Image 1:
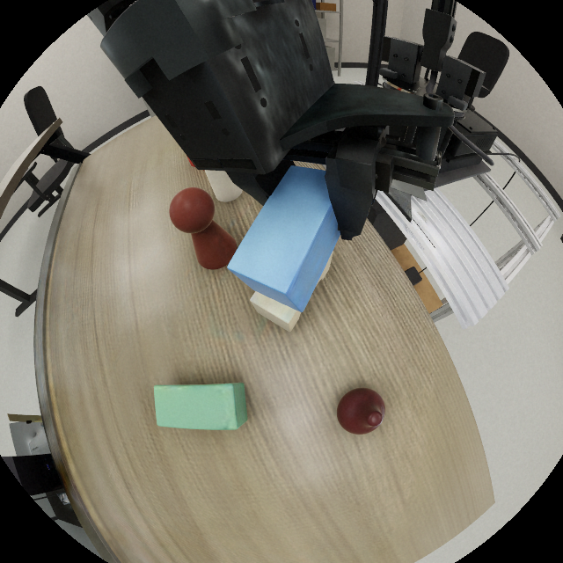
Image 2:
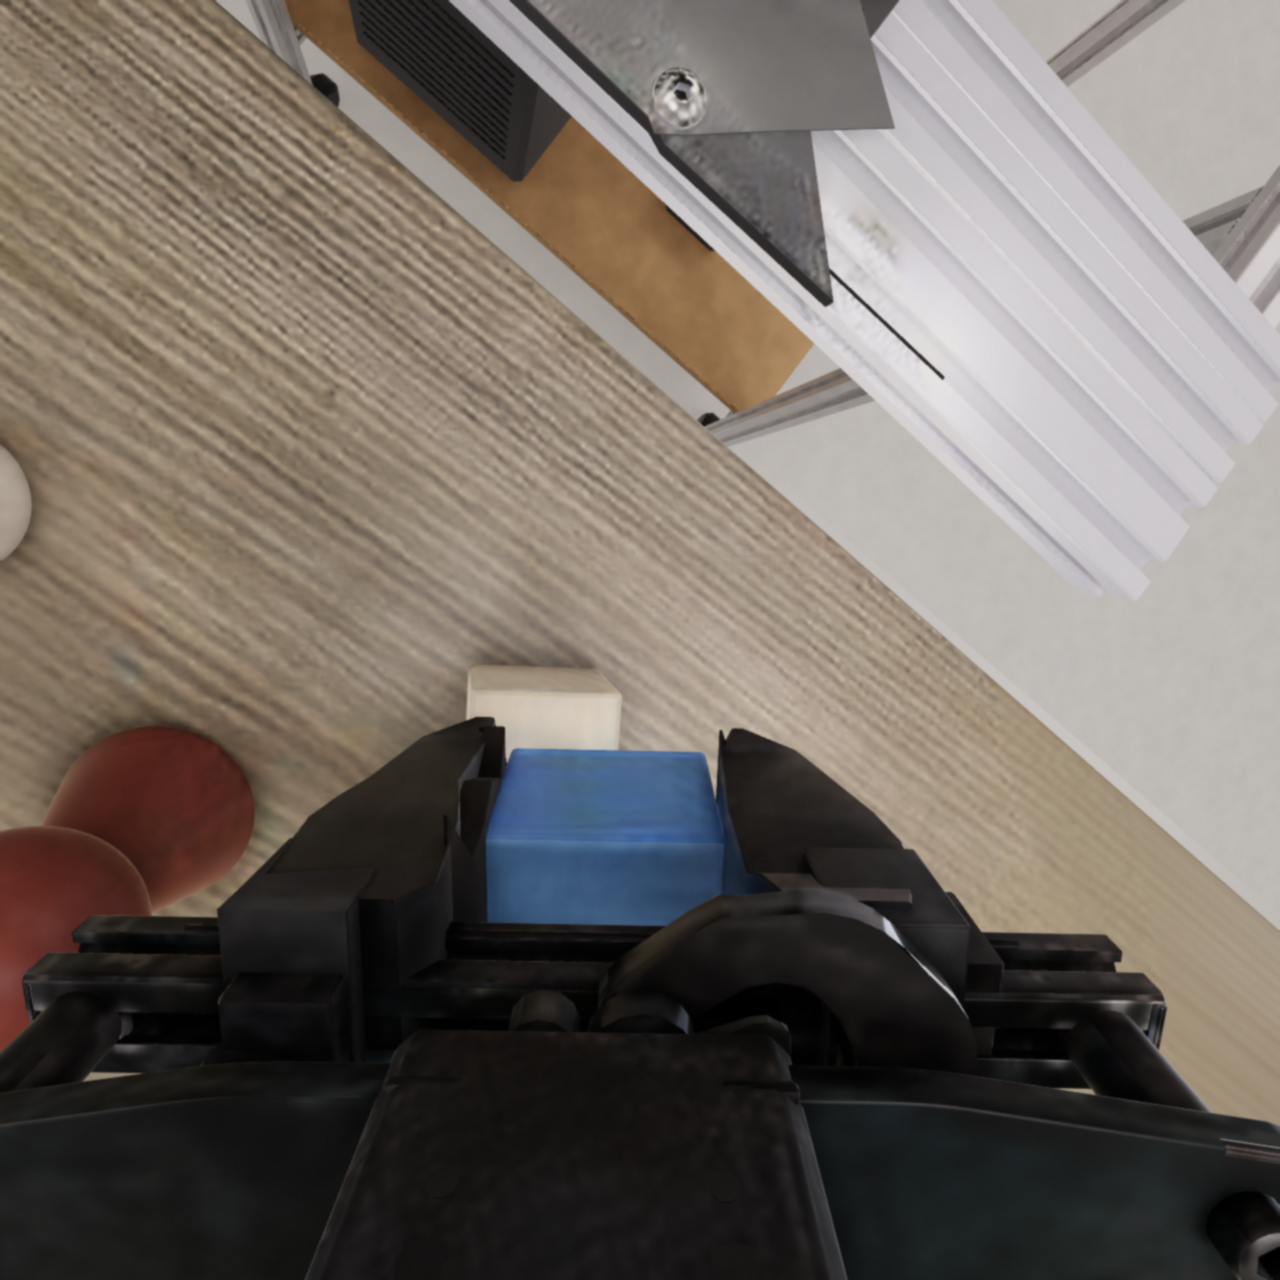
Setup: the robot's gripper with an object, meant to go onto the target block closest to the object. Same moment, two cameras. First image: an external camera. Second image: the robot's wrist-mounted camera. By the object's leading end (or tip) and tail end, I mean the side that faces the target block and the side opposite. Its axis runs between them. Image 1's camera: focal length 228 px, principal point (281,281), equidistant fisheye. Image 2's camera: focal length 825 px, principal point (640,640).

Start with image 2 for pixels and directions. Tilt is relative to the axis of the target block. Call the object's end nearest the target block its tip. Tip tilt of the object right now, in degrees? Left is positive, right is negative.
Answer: -13°
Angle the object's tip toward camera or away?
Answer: away
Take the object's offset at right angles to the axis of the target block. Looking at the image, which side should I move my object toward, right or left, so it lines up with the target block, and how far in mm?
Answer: Left, 6.7 mm
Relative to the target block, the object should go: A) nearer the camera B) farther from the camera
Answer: A
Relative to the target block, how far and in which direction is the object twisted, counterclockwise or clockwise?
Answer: It's twisted 3° counterclockwise.
